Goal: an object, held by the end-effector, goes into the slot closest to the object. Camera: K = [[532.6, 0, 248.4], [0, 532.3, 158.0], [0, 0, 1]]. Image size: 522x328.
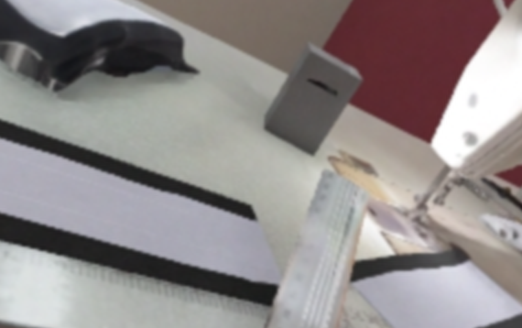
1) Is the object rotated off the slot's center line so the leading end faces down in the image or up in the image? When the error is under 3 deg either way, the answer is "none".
up
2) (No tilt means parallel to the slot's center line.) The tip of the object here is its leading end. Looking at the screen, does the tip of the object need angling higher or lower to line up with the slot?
Lower
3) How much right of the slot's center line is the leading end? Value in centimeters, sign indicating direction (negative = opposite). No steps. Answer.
-0.1
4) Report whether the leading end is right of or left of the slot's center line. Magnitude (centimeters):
left, 0.1 cm
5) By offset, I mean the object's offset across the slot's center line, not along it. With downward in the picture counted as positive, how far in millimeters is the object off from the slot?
+3 mm
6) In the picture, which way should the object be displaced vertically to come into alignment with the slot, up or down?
Up
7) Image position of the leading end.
(347, 180)
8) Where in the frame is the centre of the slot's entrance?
(322, 85)
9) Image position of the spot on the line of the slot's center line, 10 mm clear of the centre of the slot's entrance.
(323, 88)
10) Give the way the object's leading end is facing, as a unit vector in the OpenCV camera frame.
[0.32, -0.55, 0.77]
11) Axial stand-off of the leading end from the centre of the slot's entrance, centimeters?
Unclear from nearly end-on: probably 19.1 to 24.1 cm. A side view would help.
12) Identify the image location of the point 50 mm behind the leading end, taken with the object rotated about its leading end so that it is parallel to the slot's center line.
(360, 224)
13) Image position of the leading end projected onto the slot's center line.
(349, 175)
